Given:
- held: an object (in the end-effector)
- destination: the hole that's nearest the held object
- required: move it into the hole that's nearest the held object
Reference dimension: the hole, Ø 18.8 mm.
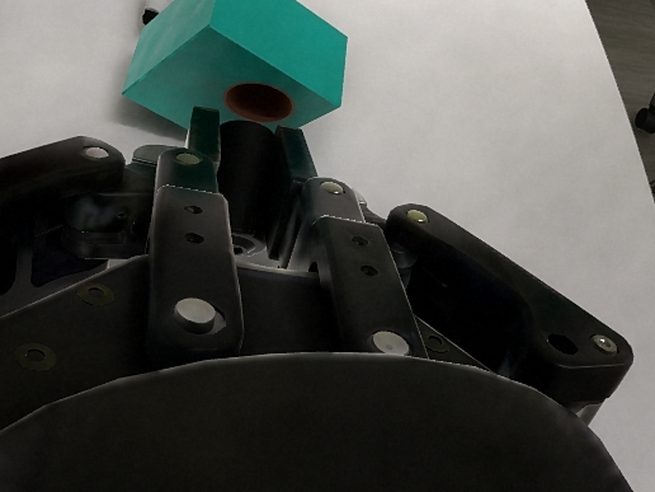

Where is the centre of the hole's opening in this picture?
[258, 103]

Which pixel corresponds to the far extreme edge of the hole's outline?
[255, 120]

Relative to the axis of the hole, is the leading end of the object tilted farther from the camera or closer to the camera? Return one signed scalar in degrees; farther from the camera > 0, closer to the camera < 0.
-2

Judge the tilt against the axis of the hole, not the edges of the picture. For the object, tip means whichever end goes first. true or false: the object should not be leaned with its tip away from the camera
false

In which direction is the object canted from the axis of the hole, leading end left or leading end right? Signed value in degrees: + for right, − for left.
-2

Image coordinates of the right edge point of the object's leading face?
[275, 138]

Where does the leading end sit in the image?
[246, 134]

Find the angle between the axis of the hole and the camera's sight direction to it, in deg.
57°

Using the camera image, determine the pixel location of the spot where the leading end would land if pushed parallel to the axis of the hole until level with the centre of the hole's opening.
[250, 110]

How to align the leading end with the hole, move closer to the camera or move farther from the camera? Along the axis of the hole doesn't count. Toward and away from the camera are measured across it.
closer

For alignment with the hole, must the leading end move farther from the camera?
no

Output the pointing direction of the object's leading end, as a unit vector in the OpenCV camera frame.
[0.09, -0.87, 0.48]
